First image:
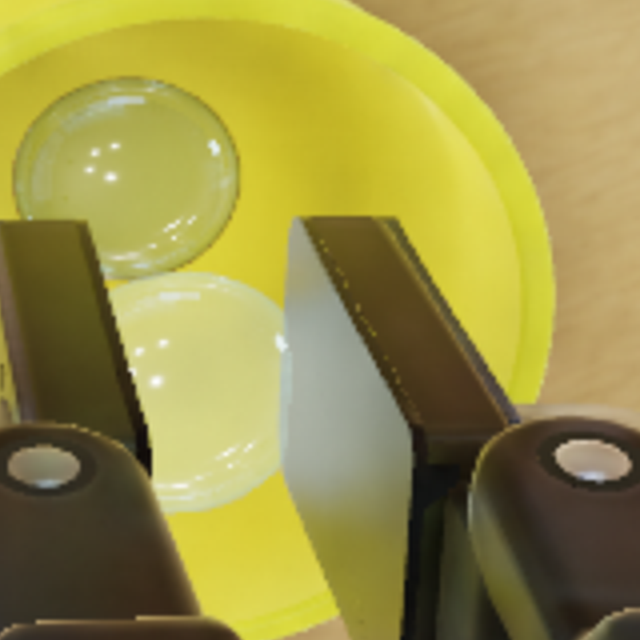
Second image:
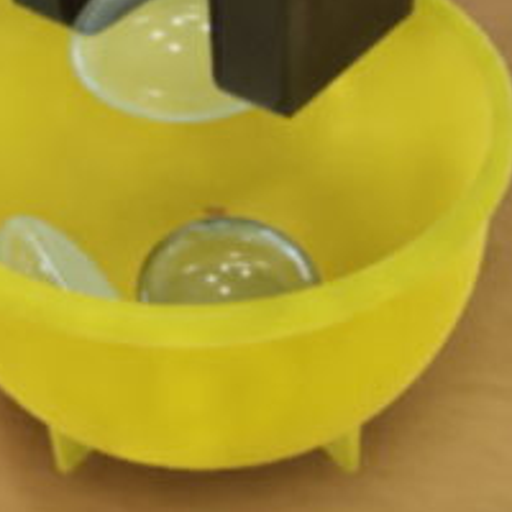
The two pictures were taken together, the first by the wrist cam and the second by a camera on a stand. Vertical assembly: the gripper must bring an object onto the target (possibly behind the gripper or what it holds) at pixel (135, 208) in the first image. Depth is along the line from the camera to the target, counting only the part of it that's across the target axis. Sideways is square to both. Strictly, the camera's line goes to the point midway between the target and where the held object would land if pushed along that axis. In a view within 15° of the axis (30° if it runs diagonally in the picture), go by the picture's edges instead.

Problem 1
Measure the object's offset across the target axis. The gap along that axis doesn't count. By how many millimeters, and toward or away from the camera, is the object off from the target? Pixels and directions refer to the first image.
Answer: 2.7 mm away from the camera.

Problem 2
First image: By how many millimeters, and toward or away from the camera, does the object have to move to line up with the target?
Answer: 2.7 mm toward the camera.

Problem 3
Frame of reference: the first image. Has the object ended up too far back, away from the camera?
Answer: Yes

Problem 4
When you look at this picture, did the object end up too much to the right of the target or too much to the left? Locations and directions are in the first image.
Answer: left

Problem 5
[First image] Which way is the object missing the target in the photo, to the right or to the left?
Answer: It's missing it to the left.
